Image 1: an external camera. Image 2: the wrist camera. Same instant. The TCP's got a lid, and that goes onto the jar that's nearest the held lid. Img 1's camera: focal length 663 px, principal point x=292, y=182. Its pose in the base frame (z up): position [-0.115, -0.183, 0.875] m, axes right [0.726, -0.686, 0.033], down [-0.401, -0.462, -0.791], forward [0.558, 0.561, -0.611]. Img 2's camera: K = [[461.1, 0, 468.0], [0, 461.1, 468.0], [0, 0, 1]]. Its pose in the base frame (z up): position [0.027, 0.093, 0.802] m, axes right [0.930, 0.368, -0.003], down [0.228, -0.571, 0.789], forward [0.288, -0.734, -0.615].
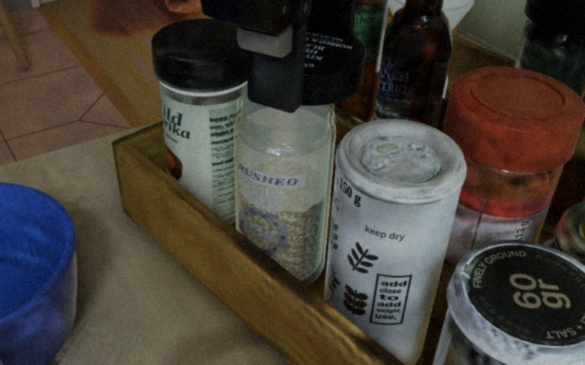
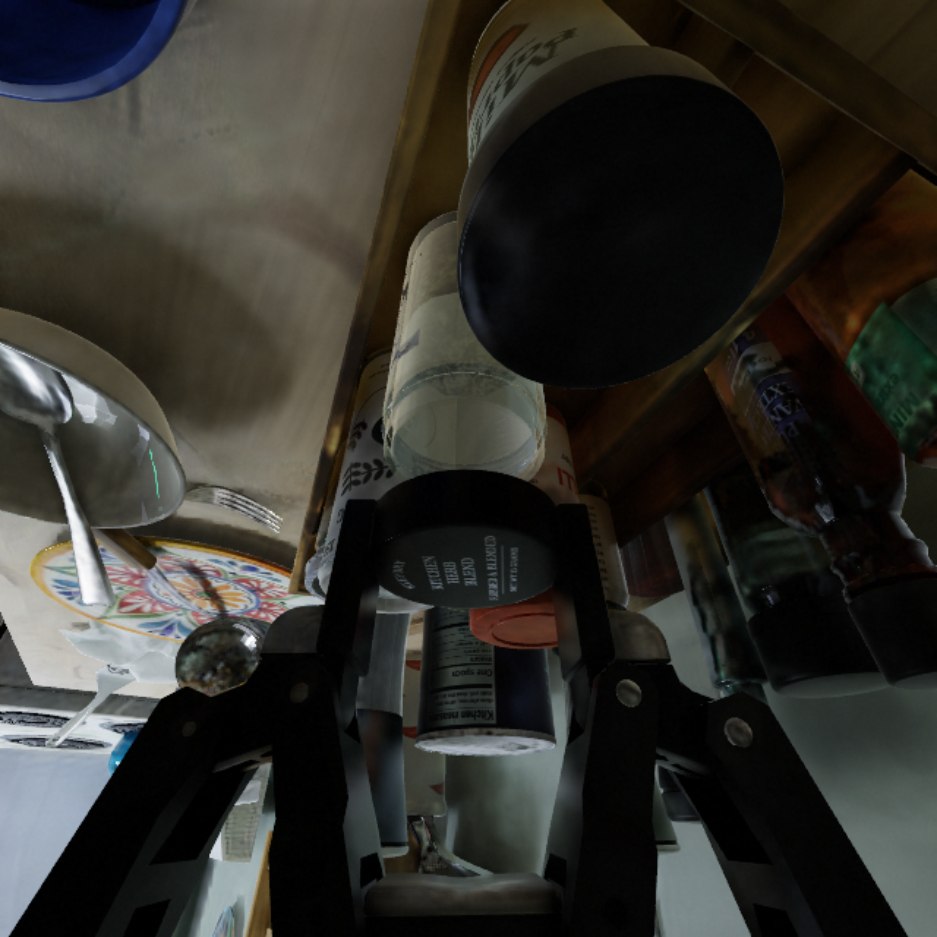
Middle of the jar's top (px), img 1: x=285, y=104
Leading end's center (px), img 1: x=305, y=76
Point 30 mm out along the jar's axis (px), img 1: x=287, y=42
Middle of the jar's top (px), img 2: x=464, y=456
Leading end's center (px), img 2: x=466, y=524
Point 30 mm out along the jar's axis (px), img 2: x=463, y=555
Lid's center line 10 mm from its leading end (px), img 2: x=465, y=558
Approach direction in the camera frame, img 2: [0.00, -0.79, 0.61]
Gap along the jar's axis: 1.62 cm
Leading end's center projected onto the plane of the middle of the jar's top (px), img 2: x=466, y=476
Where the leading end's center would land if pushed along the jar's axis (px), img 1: x=304, y=108
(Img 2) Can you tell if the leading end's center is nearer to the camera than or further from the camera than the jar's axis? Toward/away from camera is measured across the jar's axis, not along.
Further
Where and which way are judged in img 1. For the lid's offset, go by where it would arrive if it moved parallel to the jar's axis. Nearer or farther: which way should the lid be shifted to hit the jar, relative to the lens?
Farther
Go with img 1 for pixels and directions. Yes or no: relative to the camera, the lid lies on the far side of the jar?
No
